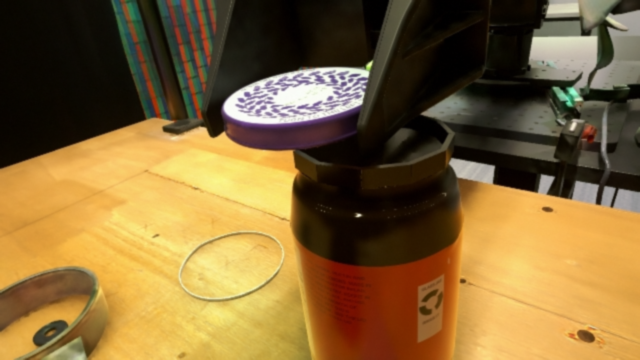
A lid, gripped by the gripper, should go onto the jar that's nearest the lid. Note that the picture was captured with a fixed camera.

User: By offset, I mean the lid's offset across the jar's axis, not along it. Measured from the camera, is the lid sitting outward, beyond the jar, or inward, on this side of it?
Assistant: Outward
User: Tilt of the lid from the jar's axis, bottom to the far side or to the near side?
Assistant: far side
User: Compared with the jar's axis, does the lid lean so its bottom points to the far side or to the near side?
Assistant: far side
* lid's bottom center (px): (306, 113)
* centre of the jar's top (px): (370, 134)
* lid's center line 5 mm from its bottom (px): (304, 101)
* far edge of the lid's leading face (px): (309, 87)
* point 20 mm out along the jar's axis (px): (367, 81)
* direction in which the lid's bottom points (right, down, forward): [0.14, 0.85, 0.51]
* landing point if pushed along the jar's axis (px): (308, 128)
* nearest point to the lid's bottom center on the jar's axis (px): (369, 118)
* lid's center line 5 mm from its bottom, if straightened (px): (305, 101)
